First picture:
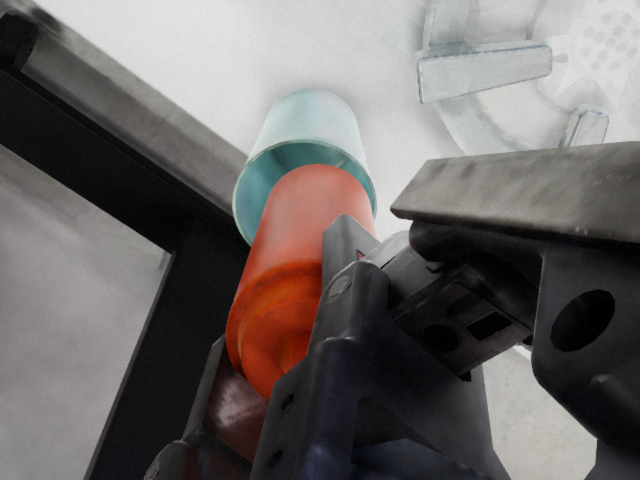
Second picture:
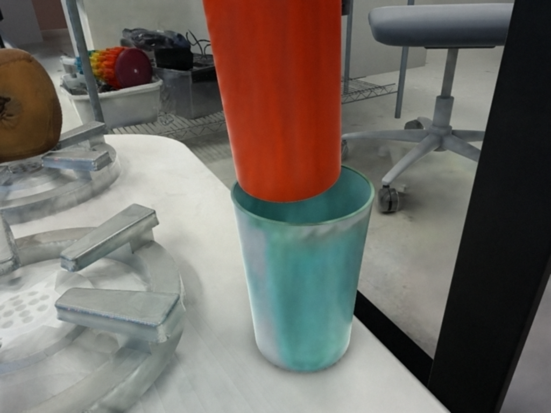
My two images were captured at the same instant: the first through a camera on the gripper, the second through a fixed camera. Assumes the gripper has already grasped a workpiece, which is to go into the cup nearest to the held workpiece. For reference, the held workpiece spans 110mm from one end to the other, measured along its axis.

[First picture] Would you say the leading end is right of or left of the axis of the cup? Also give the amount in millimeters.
4.6 mm right

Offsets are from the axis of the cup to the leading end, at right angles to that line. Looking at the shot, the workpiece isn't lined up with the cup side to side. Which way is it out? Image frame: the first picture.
Right

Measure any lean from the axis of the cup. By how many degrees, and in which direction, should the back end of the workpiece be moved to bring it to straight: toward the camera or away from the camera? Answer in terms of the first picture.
9°, away from the camera
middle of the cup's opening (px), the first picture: (304, 207)
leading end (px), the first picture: (318, 214)
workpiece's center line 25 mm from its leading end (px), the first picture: (316, 241)
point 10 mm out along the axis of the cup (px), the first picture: (303, 222)
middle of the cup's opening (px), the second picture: (301, 186)
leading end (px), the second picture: (288, 172)
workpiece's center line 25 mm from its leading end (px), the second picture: (281, 101)
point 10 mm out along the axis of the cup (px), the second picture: (301, 158)
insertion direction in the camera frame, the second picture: [0.04, 0.87, 0.49]
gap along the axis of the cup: 4.6 mm
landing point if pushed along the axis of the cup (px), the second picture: (288, 184)
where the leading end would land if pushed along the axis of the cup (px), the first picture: (318, 208)

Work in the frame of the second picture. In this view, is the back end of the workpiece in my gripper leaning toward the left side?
Yes

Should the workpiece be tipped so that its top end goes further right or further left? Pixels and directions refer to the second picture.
right
